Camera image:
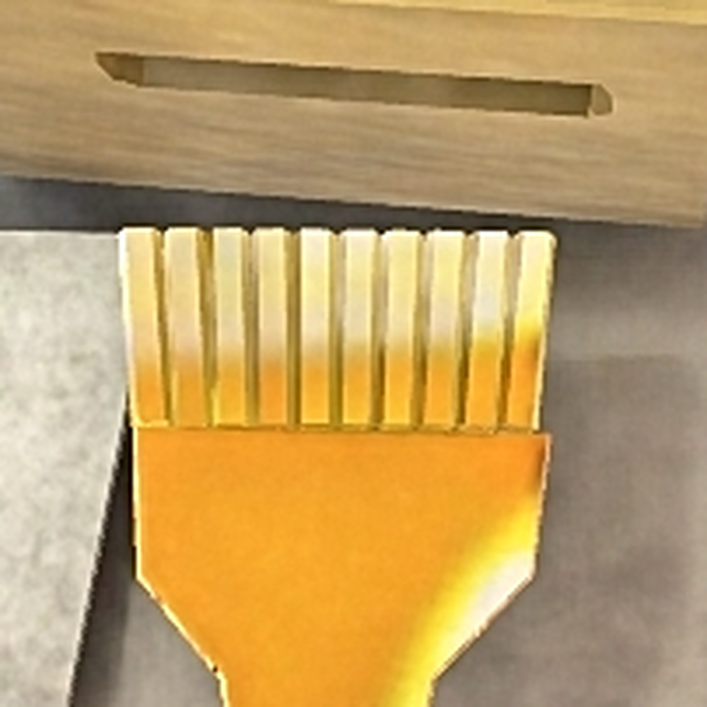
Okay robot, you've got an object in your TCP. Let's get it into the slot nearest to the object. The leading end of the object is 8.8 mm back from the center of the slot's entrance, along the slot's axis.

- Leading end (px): (336,236)
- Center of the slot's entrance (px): (351,85)
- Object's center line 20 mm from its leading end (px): (333,507)
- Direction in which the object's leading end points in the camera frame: [0.01, -1.00, -0.07]
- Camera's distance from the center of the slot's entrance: 15.5 cm
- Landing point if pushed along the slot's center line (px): (349,115)
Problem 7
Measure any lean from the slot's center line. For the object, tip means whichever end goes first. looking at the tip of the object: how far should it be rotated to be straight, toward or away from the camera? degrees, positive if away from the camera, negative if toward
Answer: -2°
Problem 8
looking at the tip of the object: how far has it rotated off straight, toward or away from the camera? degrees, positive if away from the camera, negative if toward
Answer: +2°
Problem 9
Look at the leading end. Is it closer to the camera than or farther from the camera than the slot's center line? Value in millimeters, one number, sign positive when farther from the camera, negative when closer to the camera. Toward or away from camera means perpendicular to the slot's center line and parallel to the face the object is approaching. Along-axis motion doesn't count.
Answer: +9
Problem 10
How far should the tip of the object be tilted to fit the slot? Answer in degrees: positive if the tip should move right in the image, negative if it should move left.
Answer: +6°
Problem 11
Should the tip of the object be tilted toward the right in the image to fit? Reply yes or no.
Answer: yes
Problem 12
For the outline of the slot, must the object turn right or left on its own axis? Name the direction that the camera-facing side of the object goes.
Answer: Left
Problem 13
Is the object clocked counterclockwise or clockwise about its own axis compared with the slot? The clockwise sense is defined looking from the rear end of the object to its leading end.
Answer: Clockwise
